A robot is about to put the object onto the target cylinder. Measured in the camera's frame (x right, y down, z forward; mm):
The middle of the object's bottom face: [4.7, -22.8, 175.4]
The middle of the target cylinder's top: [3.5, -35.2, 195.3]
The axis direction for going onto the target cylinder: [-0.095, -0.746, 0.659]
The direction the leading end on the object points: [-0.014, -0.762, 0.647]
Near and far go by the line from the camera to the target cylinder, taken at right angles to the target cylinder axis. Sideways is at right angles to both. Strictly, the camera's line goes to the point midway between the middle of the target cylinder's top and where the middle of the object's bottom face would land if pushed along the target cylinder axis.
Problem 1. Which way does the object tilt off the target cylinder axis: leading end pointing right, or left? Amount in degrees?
Right, 5°
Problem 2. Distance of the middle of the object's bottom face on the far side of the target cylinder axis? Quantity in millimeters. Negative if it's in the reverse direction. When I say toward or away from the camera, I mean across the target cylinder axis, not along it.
-6.8
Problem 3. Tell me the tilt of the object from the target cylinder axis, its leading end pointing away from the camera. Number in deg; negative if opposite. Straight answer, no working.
0
